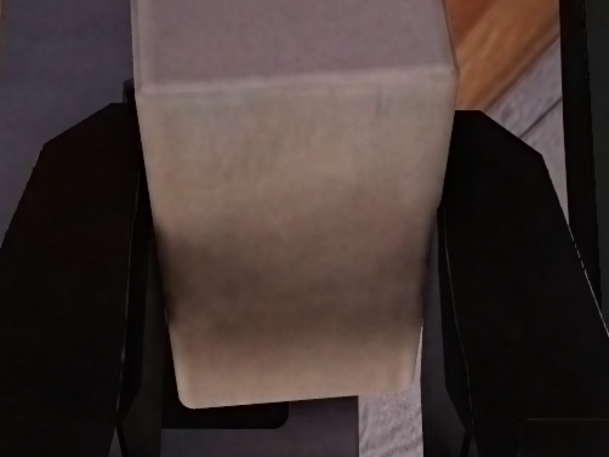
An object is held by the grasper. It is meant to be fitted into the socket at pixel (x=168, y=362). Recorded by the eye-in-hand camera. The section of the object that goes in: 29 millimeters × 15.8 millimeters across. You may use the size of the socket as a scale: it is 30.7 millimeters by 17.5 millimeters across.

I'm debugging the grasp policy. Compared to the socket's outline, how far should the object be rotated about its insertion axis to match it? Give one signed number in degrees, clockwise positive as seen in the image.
5°

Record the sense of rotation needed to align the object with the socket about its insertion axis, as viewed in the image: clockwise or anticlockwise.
clockwise

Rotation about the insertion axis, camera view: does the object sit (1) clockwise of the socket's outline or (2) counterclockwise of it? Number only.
2

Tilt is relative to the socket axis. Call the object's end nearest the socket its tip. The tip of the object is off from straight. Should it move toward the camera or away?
away

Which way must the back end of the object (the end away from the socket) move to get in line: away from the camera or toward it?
Toward it

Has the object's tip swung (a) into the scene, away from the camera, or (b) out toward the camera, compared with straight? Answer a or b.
b

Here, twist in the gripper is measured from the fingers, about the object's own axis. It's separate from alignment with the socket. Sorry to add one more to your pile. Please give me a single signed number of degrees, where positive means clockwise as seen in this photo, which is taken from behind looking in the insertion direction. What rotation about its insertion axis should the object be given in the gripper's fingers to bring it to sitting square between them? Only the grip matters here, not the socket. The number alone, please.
5

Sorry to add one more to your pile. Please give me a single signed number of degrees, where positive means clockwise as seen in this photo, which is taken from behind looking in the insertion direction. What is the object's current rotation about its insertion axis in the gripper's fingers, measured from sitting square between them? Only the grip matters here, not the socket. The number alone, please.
-5

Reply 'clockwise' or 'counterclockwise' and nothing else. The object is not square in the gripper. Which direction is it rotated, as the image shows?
counterclockwise

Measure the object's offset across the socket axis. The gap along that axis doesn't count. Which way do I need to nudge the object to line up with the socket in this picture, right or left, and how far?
Left, 15.7 mm
